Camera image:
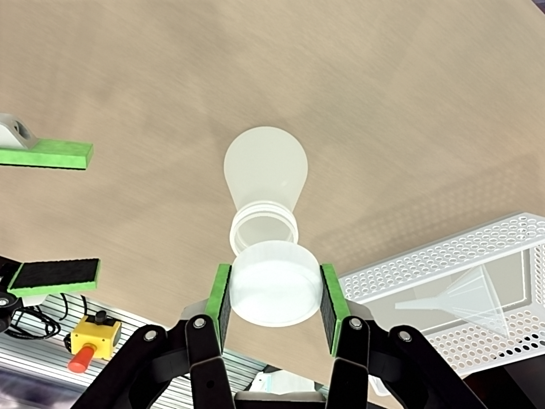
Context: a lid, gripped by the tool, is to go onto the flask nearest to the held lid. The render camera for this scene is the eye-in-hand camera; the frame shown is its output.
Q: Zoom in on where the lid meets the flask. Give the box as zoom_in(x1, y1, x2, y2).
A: zoom_in(220, 200, 360, 340)
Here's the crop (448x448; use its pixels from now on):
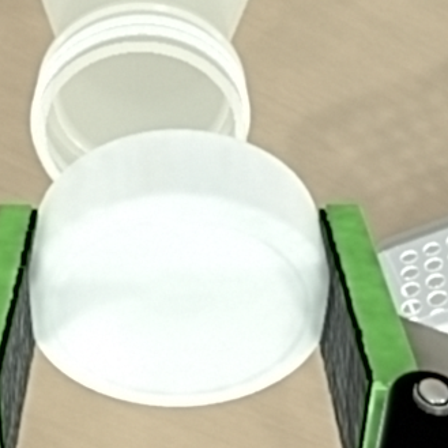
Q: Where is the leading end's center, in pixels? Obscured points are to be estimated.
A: [177, 236]
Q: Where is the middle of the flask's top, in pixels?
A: [142, 136]
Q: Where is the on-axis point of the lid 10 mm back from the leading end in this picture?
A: [177, 277]
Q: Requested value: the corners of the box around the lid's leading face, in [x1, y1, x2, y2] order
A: [35, 127, 318, 328]
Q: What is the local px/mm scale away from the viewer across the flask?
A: 3.9
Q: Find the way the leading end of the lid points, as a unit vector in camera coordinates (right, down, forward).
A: [0.00, -0.52, 0.85]
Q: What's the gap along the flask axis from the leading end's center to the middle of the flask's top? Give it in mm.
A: 23.3 mm
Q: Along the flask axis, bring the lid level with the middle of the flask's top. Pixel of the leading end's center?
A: [174, 163]
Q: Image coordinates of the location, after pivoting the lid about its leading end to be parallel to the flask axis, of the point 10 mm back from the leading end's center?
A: [178, 273]
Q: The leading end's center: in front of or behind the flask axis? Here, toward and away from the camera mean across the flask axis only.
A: behind
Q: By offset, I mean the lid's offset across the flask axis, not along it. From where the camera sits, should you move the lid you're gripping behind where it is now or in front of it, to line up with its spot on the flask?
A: In front
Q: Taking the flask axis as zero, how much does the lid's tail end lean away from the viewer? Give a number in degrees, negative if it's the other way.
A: +5
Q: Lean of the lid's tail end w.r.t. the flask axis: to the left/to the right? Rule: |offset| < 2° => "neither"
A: neither
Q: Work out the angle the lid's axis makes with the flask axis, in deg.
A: 5°
